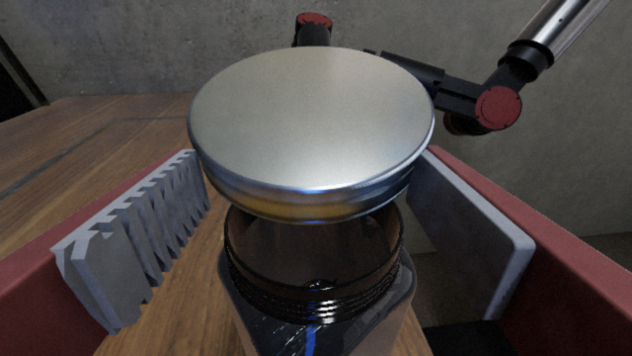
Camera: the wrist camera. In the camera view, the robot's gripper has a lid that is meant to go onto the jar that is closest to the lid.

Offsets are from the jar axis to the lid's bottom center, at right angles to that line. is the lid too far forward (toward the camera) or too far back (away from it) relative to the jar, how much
too far back, 8 mm

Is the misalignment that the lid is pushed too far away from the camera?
Yes

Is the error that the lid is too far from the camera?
Yes

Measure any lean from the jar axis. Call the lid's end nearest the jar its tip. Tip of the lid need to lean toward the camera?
Yes

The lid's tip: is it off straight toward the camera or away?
Away, by 16.6°.
